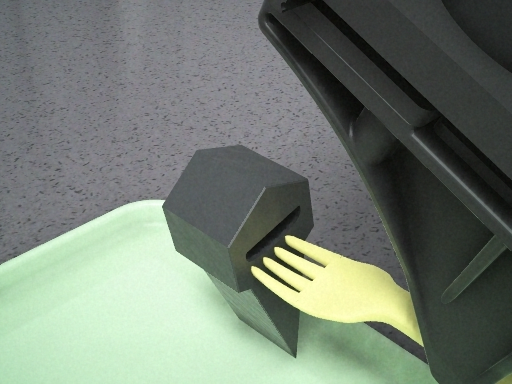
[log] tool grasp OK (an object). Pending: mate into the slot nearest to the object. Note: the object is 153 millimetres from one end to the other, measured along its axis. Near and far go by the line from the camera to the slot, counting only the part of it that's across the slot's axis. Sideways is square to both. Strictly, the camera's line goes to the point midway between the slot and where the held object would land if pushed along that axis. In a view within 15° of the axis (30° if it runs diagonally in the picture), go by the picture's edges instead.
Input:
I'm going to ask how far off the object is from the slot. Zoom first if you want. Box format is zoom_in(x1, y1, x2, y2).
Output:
zoom_in(220, 100, 490, 370)
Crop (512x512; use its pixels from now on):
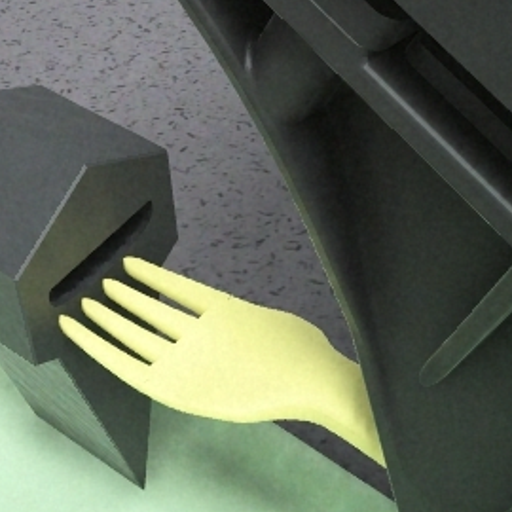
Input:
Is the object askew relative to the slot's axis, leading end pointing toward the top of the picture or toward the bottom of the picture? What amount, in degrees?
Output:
0.2° down
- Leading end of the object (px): (93, 292)
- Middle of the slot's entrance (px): (103, 258)
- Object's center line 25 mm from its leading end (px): (196, 354)
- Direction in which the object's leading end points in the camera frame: [-0.72, -0.40, 0.57]
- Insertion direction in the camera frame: [-0.72, -0.40, 0.57]
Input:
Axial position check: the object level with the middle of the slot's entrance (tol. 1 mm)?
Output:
Yes
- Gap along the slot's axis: 1 mm
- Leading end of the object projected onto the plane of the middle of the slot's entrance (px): (91, 290)
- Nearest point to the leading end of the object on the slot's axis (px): (106, 259)
